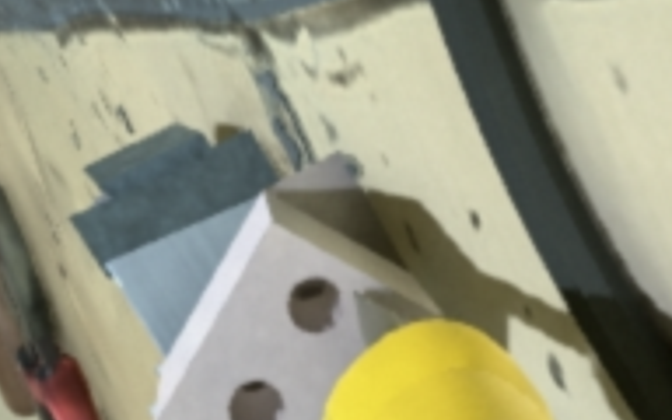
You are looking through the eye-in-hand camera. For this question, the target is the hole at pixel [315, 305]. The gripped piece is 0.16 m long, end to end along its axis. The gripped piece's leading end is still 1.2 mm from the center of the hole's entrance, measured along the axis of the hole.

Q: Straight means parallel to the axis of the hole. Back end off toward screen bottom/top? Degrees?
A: Toward screen bottom, 7°
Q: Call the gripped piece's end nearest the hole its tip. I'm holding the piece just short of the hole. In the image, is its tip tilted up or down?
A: Up
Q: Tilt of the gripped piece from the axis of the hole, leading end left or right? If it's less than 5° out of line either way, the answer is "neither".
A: neither
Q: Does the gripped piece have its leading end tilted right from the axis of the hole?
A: no
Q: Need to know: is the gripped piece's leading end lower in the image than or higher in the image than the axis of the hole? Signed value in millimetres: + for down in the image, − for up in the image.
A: -0.3
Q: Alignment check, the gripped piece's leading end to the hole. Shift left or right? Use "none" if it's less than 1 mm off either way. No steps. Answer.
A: left
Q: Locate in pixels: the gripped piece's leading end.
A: [367, 304]
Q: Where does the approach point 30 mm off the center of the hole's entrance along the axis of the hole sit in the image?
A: [330, 346]
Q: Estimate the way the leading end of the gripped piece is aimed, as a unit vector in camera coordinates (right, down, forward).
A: [-0.14, -0.19, 0.97]
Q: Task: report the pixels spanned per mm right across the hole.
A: 6.7
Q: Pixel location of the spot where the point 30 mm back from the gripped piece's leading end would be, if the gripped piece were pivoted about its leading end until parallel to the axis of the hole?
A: [390, 344]
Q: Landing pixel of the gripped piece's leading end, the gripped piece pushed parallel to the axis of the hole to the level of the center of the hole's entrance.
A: [367, 303]
